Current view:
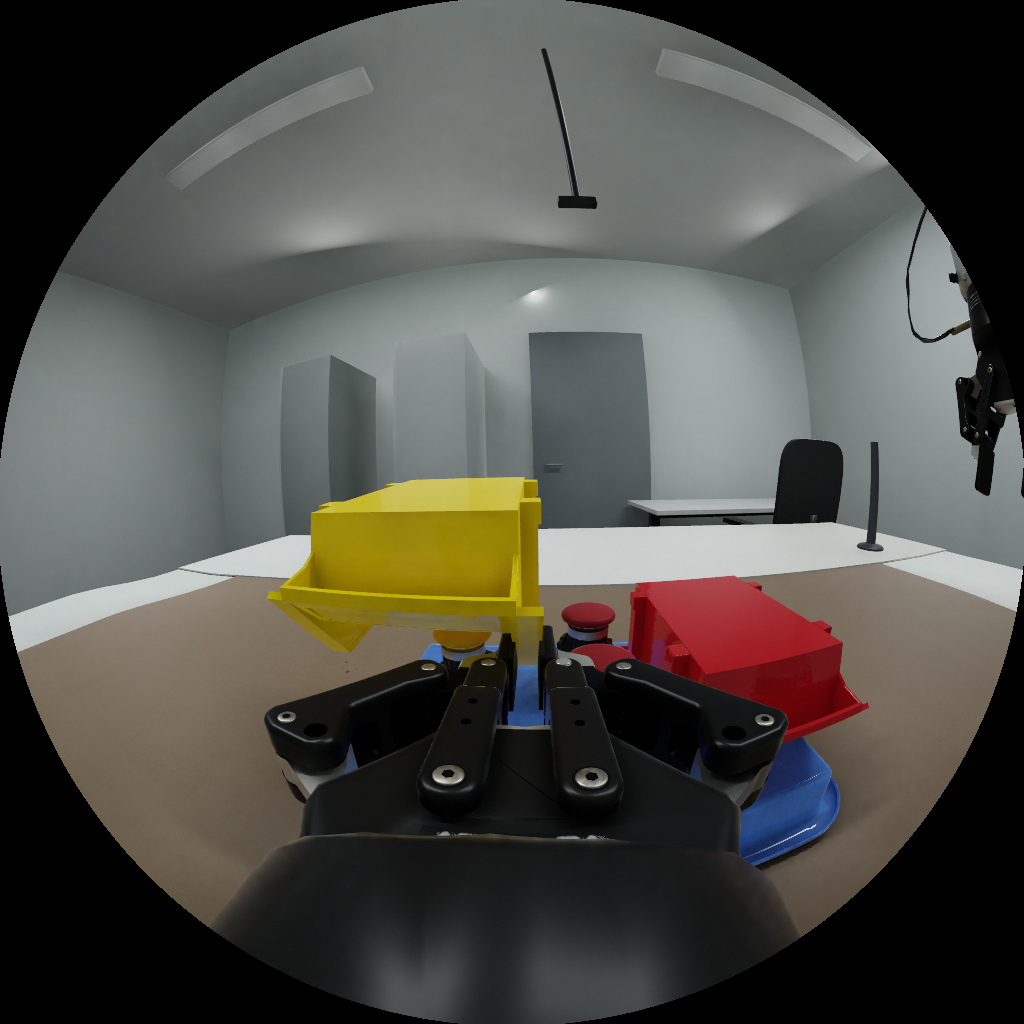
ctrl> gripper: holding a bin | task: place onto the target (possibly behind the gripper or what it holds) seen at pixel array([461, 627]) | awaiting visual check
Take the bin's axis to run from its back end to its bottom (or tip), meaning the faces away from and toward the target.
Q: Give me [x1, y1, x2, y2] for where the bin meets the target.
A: [250, 440, 590, 780]
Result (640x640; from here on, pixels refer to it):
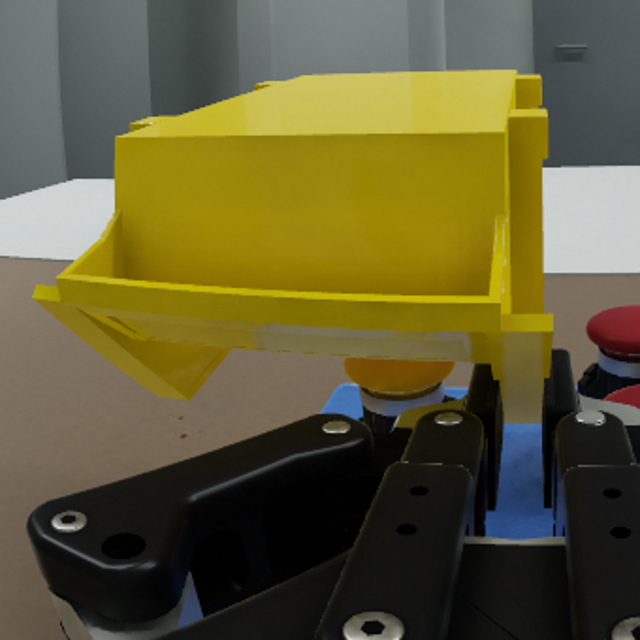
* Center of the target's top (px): (398, 352)
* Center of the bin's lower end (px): (387, 306)
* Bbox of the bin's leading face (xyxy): [154, 237, 546, 426]
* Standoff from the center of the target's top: 14.9 mm
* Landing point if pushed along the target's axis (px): (390, 344)
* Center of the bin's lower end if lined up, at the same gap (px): (395, 313)

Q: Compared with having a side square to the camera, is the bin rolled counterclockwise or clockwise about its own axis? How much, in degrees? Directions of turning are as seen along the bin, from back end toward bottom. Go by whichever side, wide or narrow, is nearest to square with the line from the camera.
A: 14° clockwise

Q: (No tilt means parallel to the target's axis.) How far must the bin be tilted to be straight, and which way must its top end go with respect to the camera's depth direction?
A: 4 degrees, top end away from the camera

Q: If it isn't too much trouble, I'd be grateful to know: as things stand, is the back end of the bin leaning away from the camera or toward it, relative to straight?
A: Toward

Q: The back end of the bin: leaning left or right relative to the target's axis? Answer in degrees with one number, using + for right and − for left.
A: 0

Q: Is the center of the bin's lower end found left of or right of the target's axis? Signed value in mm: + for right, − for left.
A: -2.7

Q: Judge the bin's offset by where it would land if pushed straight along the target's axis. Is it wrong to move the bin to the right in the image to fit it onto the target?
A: No

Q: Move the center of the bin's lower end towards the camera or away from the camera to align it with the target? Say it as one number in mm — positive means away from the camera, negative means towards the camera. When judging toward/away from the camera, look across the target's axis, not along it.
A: -7.1

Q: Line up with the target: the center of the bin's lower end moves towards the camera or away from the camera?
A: Towards
